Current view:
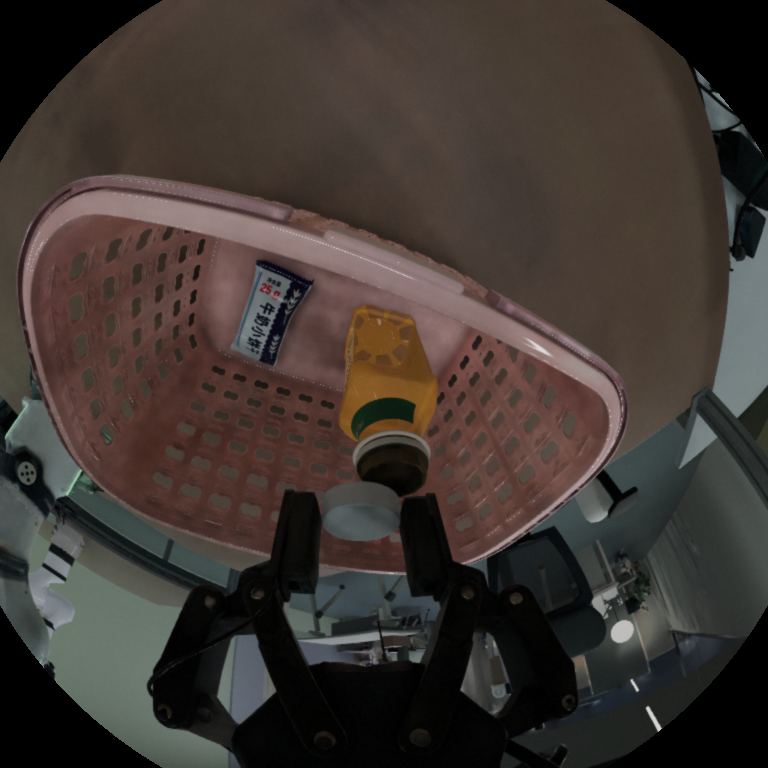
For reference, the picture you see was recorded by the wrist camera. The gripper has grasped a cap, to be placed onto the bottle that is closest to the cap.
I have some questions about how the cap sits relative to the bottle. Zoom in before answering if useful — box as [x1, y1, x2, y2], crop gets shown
[230, 390, 460, 620]
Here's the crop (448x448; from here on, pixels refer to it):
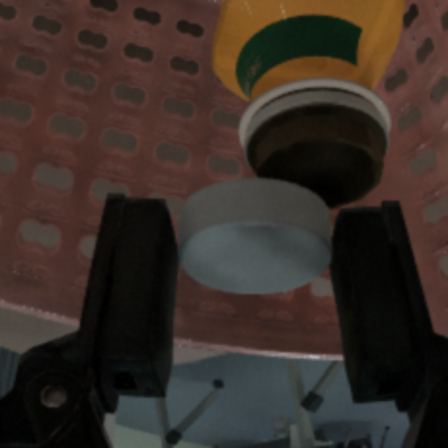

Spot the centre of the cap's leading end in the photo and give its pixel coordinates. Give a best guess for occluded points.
[254, 221]

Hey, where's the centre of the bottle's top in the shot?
[319, 177]

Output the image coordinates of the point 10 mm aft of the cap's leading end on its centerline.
[254, 254]

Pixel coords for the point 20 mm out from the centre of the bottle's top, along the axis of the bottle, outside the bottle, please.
[326, 244]

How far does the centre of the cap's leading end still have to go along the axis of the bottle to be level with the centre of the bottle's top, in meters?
0.009 m

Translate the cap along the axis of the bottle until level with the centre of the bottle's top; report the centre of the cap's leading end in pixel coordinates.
[254, 193]

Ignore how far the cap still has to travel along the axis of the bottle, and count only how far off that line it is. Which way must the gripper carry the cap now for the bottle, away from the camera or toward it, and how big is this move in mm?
Toward the camera, 6 mm.

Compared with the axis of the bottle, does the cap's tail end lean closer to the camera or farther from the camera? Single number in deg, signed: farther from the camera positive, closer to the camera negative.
-1
